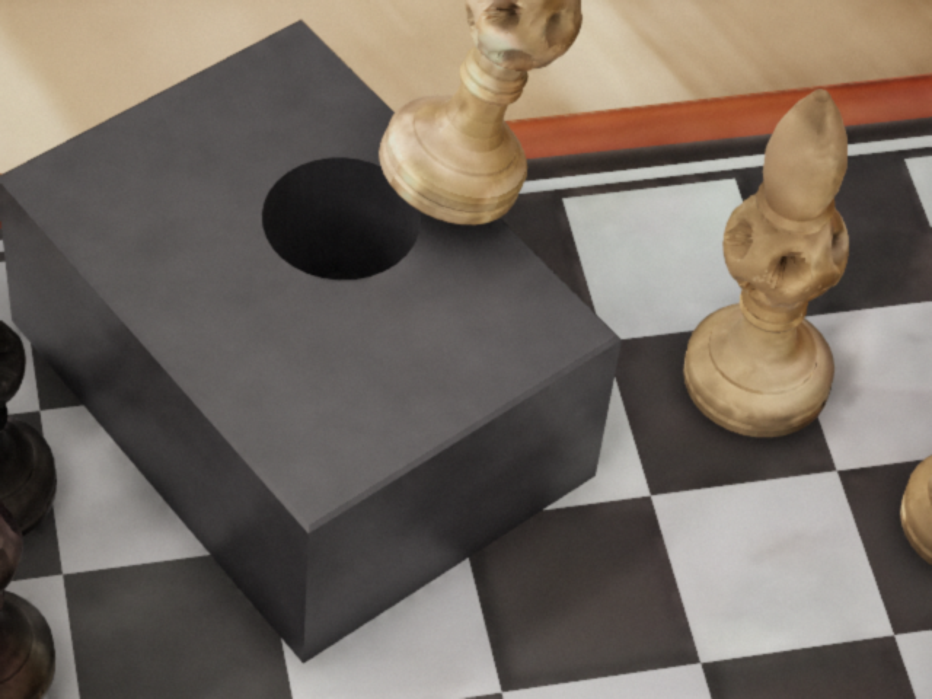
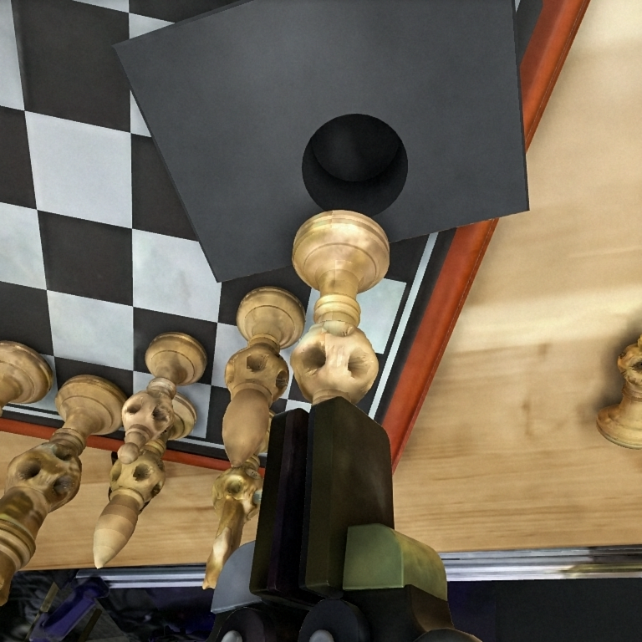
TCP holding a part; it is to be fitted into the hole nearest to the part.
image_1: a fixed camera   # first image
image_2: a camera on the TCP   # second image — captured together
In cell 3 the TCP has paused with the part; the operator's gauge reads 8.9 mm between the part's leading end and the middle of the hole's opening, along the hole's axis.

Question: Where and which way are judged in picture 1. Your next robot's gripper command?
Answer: Swing the part's rear end 15 deg to the left and 6 deg toward the viewer, pivoting on its leading end. Shift the part 2.0 cm to the left and 0.6 cm toward the viewer. Then slide it straight in.

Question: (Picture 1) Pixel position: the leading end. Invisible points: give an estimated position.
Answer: (447,173)

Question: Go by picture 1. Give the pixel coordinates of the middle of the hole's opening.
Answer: (341,217)

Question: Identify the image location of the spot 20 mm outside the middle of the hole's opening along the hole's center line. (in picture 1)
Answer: (344,150)

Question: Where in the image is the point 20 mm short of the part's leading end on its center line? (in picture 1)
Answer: (482,100)

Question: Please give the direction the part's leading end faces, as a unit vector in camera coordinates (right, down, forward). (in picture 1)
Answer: [-0.33, 0.63, 0.70]

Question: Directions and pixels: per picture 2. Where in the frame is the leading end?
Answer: (341,246)

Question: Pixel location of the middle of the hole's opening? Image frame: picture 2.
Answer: (354,169)

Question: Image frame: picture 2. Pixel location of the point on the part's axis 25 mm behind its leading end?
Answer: (336,309)

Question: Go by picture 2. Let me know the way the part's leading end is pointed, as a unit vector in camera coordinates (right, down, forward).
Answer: [0.08, -0.76, 0.64]

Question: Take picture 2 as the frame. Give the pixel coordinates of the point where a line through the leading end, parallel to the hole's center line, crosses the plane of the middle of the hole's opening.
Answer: (342,234)

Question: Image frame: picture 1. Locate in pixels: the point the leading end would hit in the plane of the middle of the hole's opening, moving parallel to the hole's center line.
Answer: (444,202)
